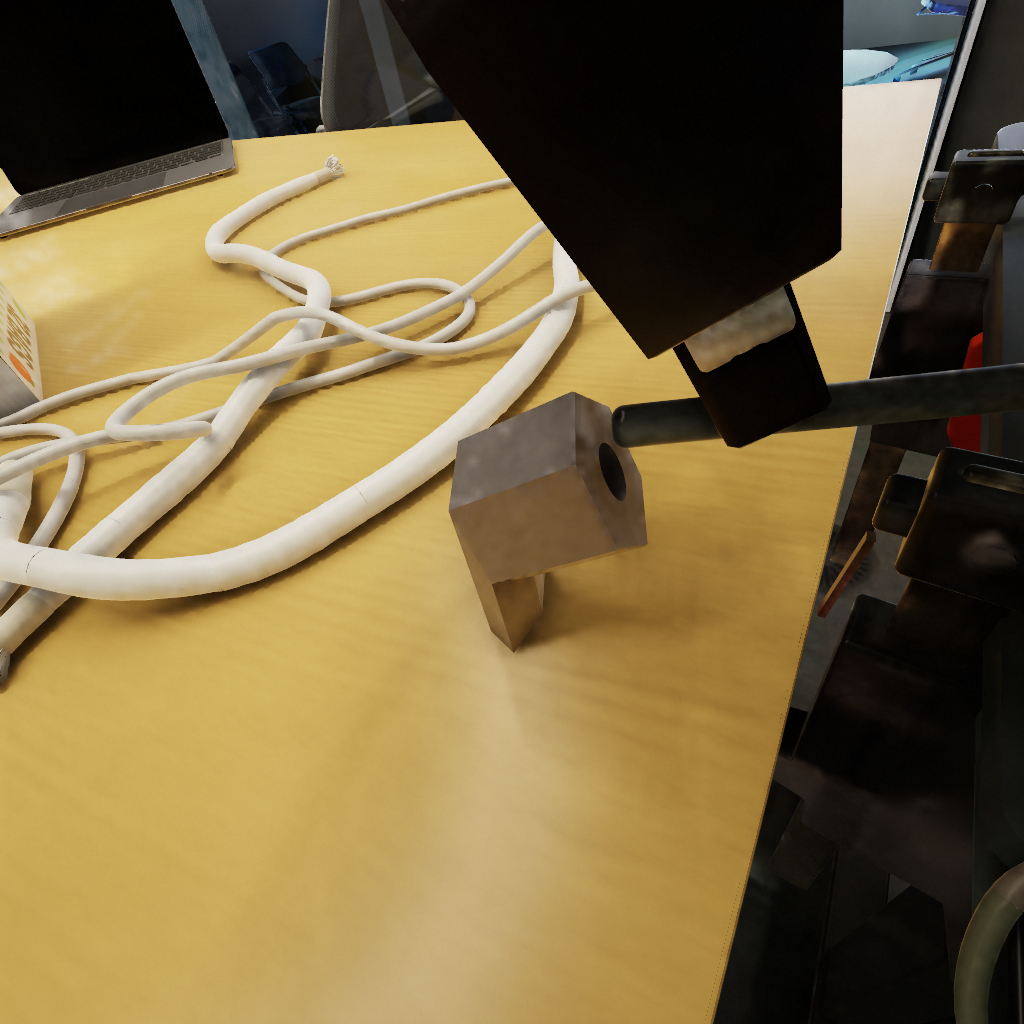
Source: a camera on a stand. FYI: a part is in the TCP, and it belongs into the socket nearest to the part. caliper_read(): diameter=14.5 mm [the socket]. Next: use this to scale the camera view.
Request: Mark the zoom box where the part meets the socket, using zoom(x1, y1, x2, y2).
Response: zoom(510, 330, 730, 550)
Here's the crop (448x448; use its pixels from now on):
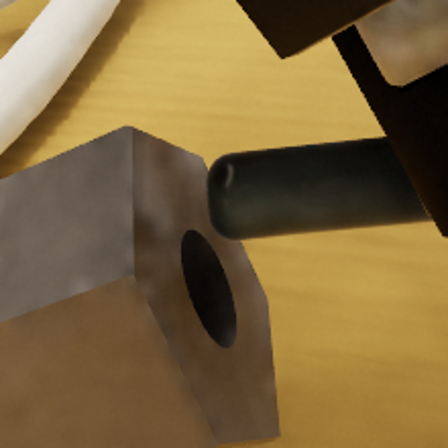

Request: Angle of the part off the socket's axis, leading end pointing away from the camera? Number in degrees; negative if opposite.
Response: -21.1

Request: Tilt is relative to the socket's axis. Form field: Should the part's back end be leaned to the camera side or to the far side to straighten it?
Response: The back end should be leaned 21.1° to the camera side.

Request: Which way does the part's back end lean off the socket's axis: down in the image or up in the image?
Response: Down

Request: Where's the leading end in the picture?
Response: (208, 199)

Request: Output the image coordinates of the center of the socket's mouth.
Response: (209, 288)

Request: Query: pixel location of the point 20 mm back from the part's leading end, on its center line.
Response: (388, 181)

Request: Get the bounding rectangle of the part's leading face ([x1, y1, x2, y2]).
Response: [204, 159, 211, 239]

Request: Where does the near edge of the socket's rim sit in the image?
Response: (190, 297)

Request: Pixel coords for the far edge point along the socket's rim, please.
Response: (227, 280)

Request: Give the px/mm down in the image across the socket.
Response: 8.6

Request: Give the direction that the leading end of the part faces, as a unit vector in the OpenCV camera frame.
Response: [-0.99, 0.08, 0.13]

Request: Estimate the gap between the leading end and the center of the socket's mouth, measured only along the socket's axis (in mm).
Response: 3.5 mm

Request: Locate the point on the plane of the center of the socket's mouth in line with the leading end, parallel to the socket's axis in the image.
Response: (180, 210)

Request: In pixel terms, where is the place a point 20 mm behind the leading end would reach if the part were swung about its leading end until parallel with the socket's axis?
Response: (380, 133)
